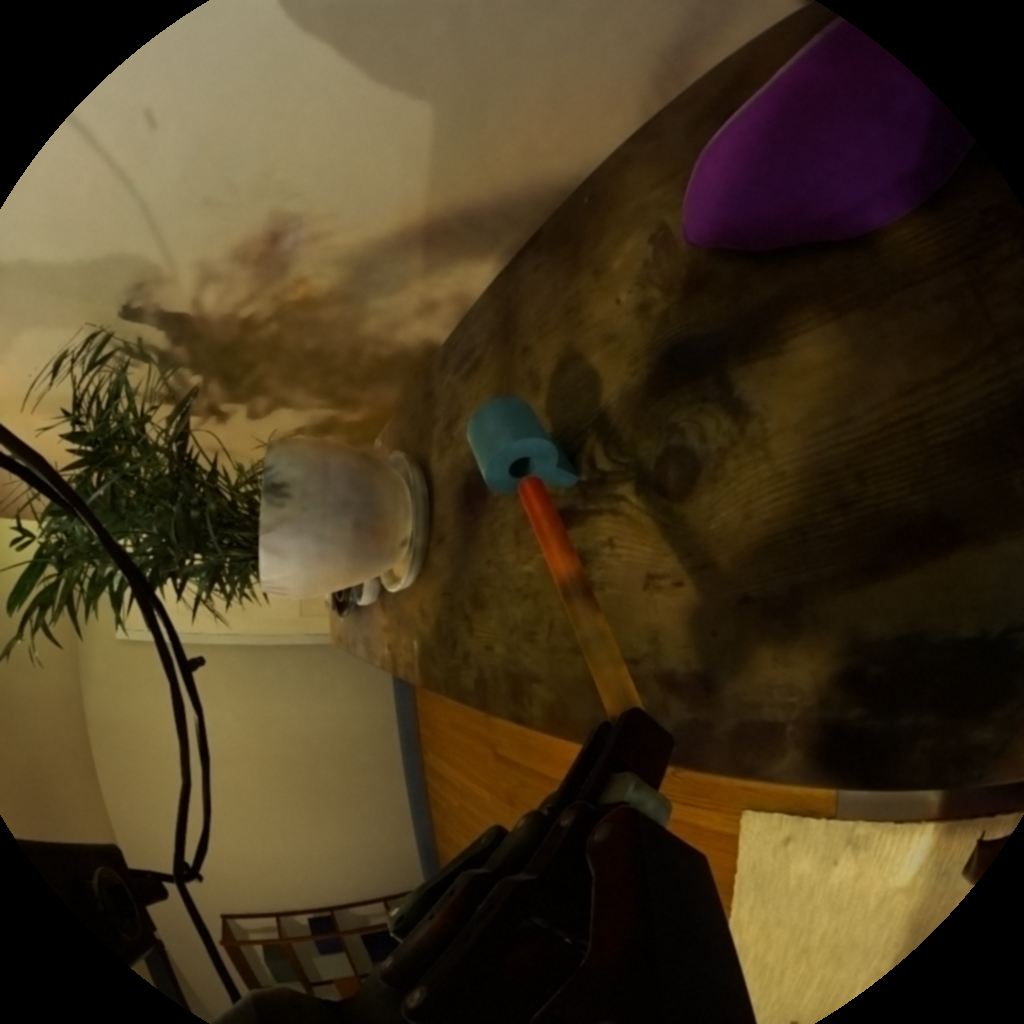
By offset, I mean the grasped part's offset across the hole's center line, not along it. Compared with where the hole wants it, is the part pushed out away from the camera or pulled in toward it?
Pulled in

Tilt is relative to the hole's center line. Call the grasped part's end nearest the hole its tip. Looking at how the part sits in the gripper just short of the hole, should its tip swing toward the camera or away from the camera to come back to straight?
Its tip should swing 1.5° toward the camera.

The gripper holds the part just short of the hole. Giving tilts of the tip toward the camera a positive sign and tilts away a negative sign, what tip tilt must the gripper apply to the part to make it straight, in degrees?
+1.5°

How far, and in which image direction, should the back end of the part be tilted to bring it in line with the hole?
2.2° to the right

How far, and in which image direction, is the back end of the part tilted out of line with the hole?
2.2° to the left
